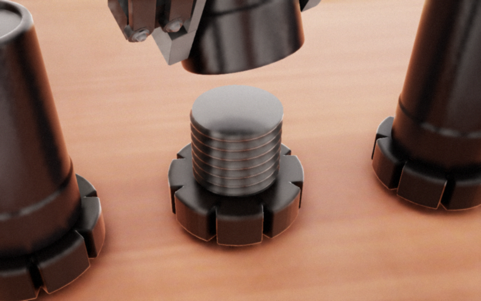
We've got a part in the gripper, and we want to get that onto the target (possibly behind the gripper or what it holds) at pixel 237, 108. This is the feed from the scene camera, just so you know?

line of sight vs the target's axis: 57°
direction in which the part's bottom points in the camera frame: [0.20, 0.87, 0.45]
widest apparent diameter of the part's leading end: 125 px
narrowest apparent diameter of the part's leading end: 36 px
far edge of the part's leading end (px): [245, 34]
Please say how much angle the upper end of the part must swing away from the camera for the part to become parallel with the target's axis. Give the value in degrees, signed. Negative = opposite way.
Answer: -10
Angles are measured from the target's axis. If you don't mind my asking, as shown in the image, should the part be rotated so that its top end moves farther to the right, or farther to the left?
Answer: Its top end should move 12° farther to the right.
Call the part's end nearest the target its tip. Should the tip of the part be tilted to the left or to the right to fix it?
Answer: The tip should be tilted to the left.
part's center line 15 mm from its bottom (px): [233, 8]
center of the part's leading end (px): [243, 51]
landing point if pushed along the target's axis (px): [242, 111]
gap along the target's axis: 25 mm
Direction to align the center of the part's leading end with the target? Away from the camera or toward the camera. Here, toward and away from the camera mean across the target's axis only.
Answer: away
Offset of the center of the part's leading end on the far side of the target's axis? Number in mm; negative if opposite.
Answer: -2
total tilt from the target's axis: 16°
